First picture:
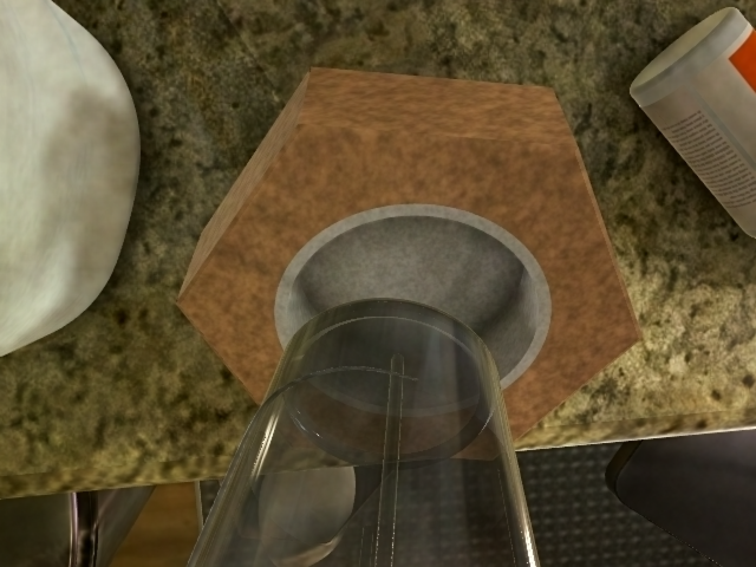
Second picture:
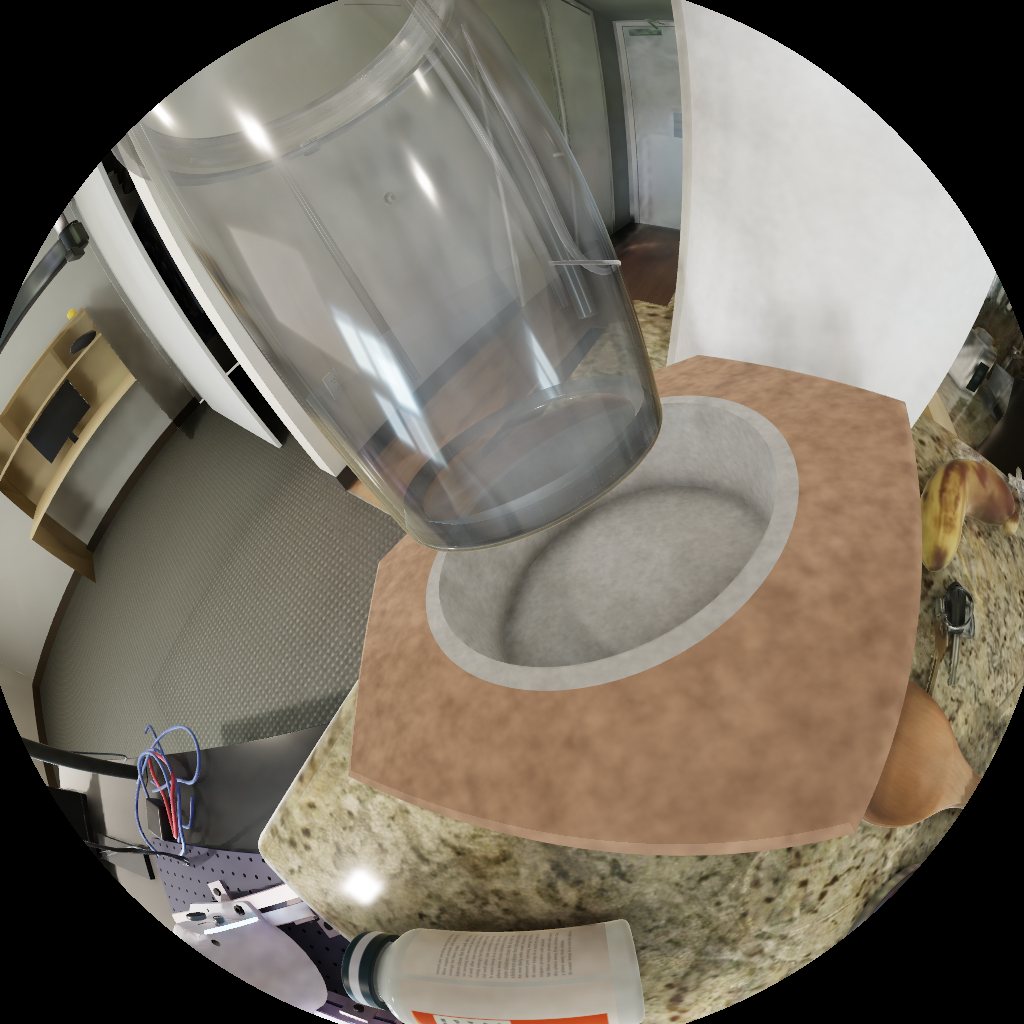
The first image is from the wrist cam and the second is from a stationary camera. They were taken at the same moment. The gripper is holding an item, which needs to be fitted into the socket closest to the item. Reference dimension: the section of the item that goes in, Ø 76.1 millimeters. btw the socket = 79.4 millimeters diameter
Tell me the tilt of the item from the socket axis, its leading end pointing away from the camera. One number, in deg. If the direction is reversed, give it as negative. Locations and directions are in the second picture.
0
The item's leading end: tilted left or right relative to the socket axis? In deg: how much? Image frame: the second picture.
Left, 4°
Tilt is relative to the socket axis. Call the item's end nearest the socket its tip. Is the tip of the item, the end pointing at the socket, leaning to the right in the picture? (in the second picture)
No
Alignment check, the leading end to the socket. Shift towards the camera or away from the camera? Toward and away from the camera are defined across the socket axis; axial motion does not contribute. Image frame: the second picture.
Towards
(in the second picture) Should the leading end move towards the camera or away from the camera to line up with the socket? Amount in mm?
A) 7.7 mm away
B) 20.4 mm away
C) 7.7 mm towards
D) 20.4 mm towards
D
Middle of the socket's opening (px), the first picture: [412, 322]
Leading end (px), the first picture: [388, 382]
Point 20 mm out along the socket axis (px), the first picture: [413, 365]
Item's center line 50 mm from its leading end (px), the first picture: [377, 505]
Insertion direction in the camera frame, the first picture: [0.01, -0.61, 0.80]
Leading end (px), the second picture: [529, 460]
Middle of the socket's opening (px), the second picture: [588, 498]
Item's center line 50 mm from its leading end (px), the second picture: [433, 284]
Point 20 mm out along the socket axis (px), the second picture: [544, 422]
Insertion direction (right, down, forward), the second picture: [0.51, 0.73, 0.46]
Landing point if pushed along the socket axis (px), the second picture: [541, 479]
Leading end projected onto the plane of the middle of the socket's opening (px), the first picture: [388, 368]
